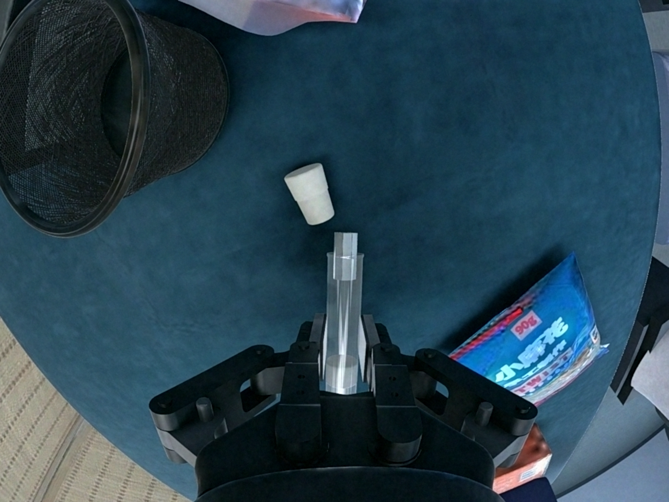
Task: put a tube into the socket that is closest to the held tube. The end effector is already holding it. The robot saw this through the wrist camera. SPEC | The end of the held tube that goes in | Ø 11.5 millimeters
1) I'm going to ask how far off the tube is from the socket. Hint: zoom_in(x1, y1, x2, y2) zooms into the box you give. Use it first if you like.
zoom_in(260, 180, 400, 320)
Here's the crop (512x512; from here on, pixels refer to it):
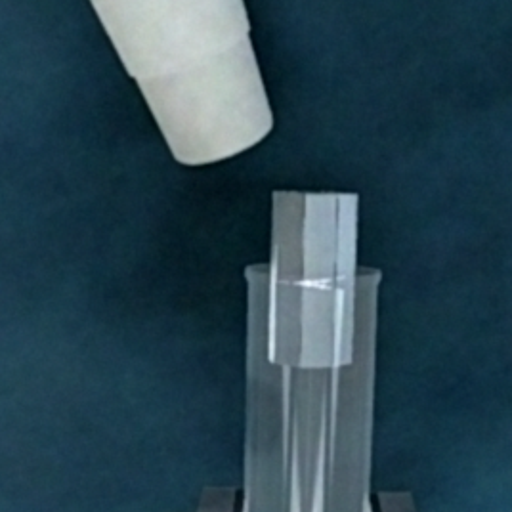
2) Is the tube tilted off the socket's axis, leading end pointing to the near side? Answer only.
No
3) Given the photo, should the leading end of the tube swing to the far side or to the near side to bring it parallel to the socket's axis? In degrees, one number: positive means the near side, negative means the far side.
20
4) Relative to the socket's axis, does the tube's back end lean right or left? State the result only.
Left
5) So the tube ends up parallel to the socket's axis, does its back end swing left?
No
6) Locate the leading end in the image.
(314, 193)
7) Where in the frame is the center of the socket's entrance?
(224, 140)
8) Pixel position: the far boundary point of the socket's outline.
(221, 127)
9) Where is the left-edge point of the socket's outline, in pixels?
(181, 157)
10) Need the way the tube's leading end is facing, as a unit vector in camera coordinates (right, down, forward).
[0.02, -1.00, -0.09]
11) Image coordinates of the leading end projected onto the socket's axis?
(253, 213)
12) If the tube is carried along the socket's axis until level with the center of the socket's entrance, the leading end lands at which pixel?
(288, 119)
